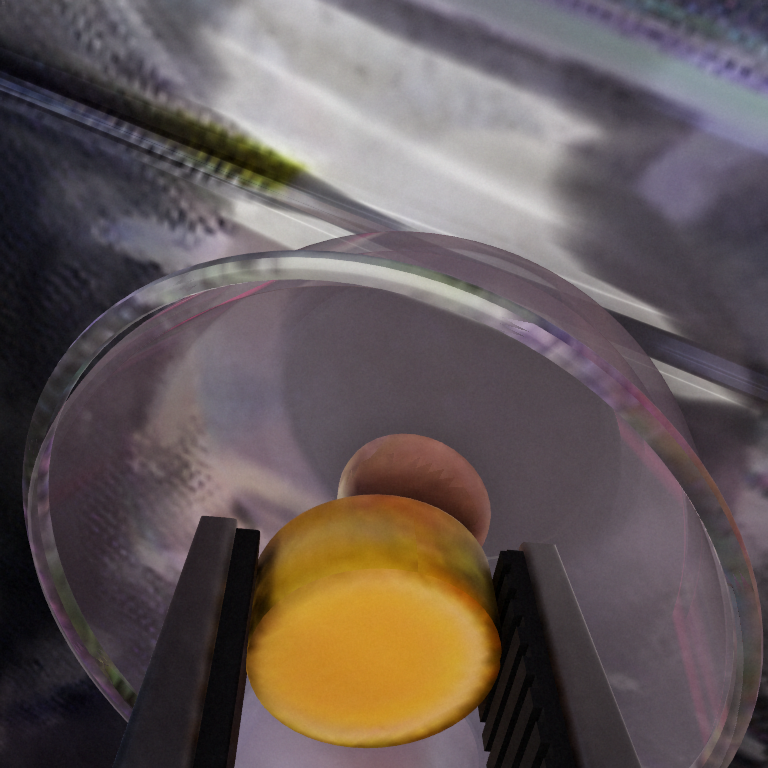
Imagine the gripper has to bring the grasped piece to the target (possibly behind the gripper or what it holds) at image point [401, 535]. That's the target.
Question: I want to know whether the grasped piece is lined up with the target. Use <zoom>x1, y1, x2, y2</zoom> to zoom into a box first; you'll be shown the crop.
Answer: <zoom>180, 350, 570, 740</zoom>
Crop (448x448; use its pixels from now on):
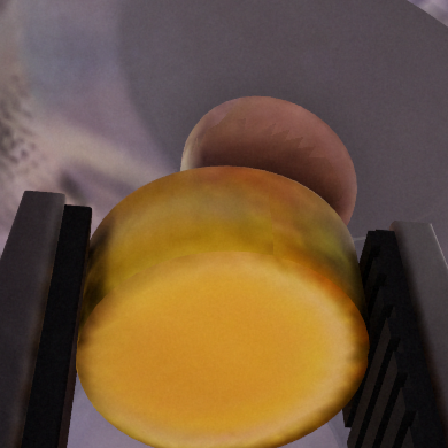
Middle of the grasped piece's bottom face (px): [220, 269]
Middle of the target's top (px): [253, 213]
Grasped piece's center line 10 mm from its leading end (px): [220, 332]
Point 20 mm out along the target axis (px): [203, 320]
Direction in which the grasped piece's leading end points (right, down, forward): [-0.02, -0.48, 0.88]
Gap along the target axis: 11.9 mm
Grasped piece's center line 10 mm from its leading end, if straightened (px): [191, 328]
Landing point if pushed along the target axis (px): [248, 209]
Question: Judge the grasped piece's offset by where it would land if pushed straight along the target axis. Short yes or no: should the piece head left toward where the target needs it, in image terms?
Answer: No
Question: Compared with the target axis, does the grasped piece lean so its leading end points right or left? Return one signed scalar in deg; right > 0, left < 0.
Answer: -18
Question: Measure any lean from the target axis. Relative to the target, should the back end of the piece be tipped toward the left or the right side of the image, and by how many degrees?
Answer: Toward the left side, 18 degrees
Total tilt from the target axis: 18°
